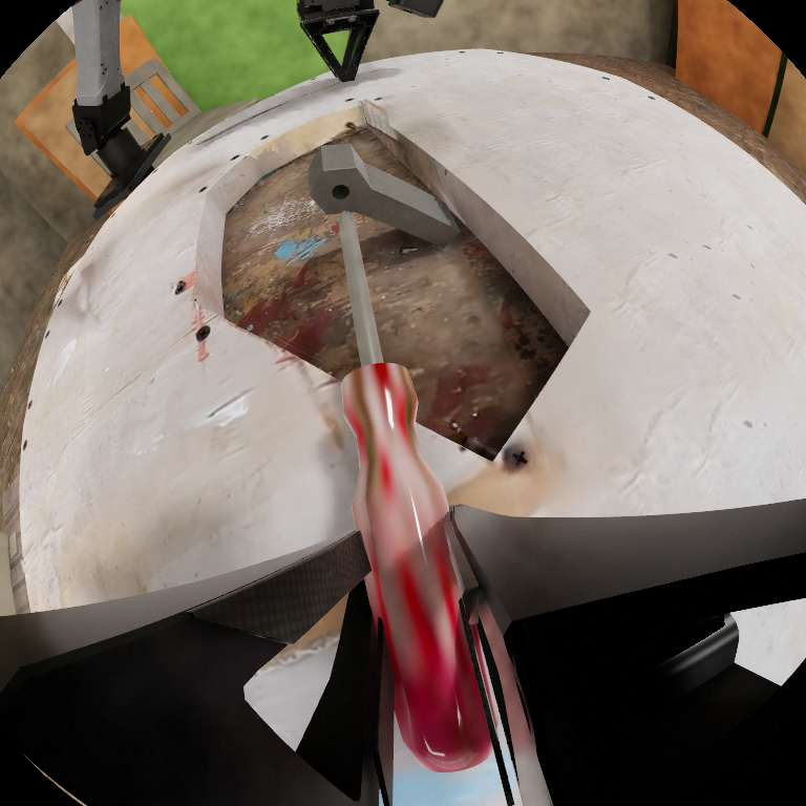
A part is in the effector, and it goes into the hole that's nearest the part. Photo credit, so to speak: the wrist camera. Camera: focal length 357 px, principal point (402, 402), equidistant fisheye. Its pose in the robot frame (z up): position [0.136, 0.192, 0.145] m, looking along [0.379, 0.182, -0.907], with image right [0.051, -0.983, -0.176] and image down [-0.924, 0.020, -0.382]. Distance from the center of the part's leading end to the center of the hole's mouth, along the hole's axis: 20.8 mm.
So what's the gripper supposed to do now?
Shift the part 2.6 mm away from the camera. Then guide it straight in.
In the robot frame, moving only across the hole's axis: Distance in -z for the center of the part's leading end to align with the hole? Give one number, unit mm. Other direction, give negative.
2.5
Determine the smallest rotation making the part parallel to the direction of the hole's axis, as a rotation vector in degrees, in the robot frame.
[0, 1, 0]
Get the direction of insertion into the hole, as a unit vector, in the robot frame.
[0.97, 0.26, 0.00]
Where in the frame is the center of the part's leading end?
(345, 212)
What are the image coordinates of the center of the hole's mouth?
(340, 192)
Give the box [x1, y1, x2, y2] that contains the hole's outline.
[331, 184, 349, 199]
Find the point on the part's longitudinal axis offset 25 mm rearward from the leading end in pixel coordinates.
(352, 253)
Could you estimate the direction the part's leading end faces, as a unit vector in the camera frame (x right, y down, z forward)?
[-0.20, -0.89, 0.40]
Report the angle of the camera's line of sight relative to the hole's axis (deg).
30°
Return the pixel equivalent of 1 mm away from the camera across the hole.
1.9
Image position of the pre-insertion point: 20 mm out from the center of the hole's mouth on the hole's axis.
(344, 216)
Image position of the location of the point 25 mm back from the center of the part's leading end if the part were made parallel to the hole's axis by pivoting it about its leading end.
(352, 252)
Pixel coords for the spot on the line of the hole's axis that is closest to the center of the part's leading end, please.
(345, 218)
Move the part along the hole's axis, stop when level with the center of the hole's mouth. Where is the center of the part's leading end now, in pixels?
(340, 187)
